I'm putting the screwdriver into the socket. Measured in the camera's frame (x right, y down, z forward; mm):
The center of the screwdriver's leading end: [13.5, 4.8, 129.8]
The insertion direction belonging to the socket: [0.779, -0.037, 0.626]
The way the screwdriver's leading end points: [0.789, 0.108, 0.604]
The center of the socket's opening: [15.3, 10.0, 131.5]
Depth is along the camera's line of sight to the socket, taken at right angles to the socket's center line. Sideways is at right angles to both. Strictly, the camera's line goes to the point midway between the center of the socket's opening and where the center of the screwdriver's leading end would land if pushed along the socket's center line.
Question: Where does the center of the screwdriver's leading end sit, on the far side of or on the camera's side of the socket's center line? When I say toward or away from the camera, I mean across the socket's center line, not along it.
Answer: Camera's side

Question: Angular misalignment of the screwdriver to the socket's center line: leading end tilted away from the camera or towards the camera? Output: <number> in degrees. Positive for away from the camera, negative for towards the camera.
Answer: 0

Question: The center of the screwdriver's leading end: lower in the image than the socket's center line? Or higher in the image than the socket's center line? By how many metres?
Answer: Higher, 0.0052 m

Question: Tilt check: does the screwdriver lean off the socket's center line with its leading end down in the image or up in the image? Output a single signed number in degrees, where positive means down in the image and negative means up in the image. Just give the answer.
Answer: 8
